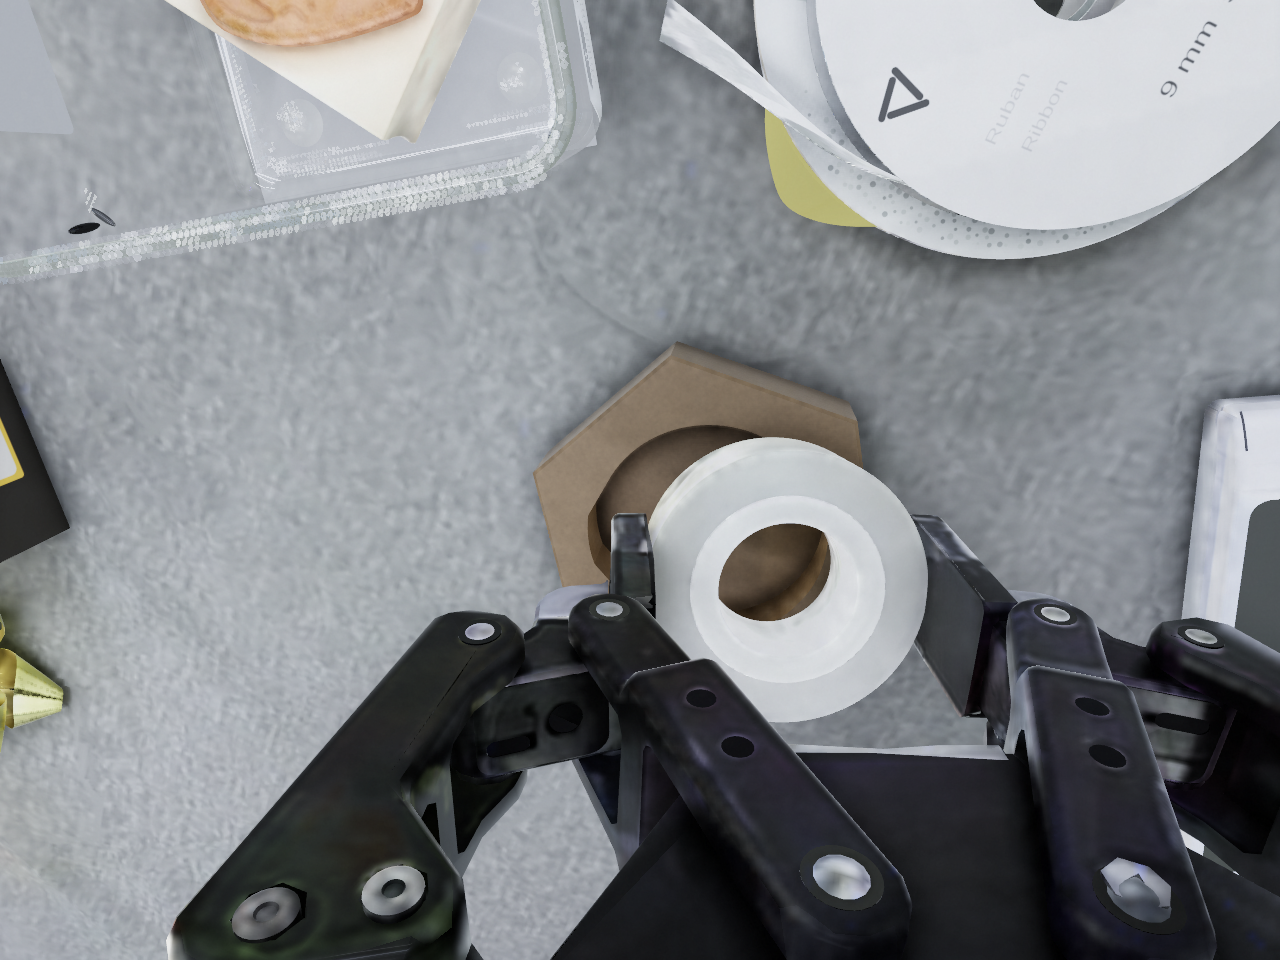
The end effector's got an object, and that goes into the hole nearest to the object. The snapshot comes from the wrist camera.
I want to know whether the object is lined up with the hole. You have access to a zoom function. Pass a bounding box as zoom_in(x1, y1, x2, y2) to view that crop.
zoom_in(490, 260, 1110, 880)
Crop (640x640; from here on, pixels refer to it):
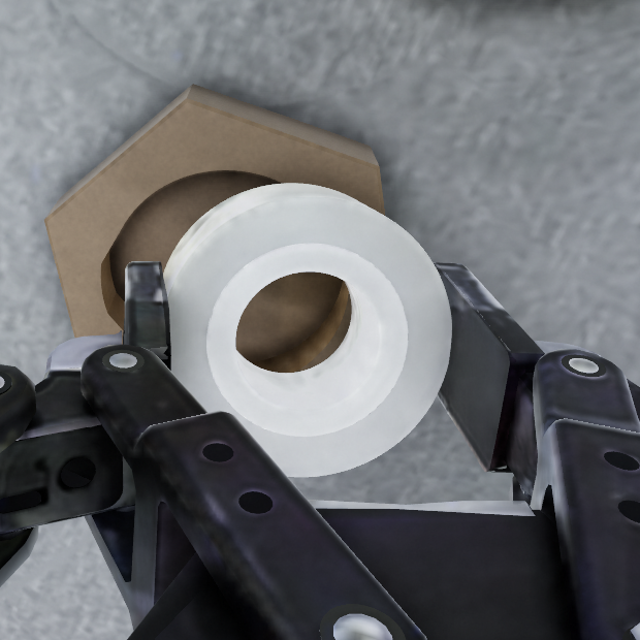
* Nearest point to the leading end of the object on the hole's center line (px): (218, 320)
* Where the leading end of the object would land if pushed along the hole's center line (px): (280, 276)
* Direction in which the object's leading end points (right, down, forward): [-0.03, -0.18, 0.98]

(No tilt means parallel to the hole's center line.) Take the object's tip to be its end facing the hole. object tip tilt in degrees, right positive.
-9

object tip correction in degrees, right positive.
9

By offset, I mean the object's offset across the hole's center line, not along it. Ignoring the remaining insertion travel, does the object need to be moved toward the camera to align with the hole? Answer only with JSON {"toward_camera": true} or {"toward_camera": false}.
{"toward_camera": false}

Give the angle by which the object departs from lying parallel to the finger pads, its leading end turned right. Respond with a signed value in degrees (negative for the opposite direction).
0
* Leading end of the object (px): (282, 312)
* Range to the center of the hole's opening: 19.2 cm

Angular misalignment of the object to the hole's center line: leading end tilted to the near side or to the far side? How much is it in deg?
Far side, 10 deg
